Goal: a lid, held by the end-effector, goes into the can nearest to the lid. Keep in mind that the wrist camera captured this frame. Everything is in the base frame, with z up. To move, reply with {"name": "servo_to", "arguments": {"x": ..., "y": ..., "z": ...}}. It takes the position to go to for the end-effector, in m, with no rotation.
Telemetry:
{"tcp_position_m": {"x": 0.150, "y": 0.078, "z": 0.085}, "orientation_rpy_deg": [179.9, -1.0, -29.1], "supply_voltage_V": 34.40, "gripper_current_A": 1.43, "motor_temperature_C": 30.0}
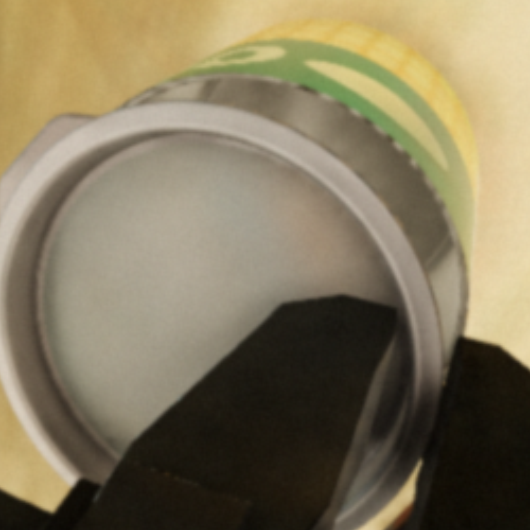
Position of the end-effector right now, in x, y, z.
{"x": 0.150, "y": 0.078, "z": 0.085}

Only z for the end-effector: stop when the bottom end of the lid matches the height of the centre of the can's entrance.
{"name": "servo_to", "arguments": {"x": 0.150, "y": 0.078, "z": 0.073}}
